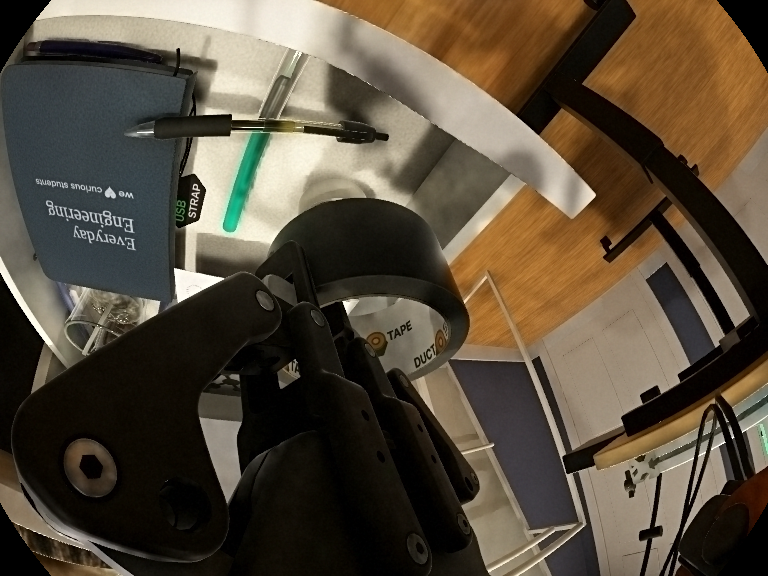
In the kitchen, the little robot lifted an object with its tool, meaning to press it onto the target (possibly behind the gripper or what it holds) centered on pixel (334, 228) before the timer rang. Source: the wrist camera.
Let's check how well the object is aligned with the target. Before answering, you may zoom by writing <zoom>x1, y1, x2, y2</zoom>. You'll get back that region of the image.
<zoom>180, 120, 430, 370</zoom>
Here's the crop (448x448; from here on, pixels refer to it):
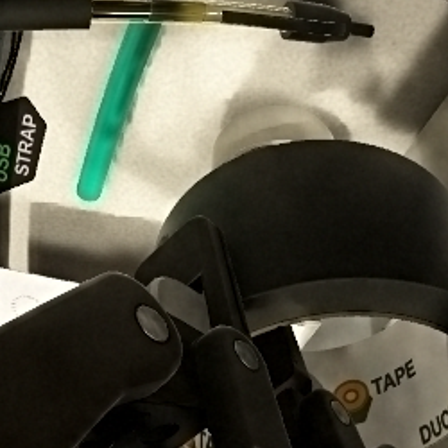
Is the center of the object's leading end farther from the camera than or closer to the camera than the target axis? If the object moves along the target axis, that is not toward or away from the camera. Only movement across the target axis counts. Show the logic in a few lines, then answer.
Leading end at (312, 274), target at (277, 195)
Gap along the axis ≈ 40.7 mm
Pushed straight on, it lands at (300, 186)
Its miss has a component of 5.7 px closer to the camera
Scale that way ≈ 2.09 px/mm
Offset = 5.7 / 2.09 = 2.7 mm
Answer: Closer
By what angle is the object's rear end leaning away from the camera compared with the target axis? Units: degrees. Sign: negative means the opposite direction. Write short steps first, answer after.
If it were straight, the object would be seen about 51° from end-on
It's seen about 46° from end-on
Its rear end leans 51 - 46 = 5° closer to the camera, so its leading end points farther from the camera
Answer: -5
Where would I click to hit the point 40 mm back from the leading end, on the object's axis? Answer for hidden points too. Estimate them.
(326, 386)
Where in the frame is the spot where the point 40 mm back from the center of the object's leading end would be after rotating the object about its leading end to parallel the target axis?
(329, 391)
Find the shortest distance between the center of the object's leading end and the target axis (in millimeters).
9.2 mm
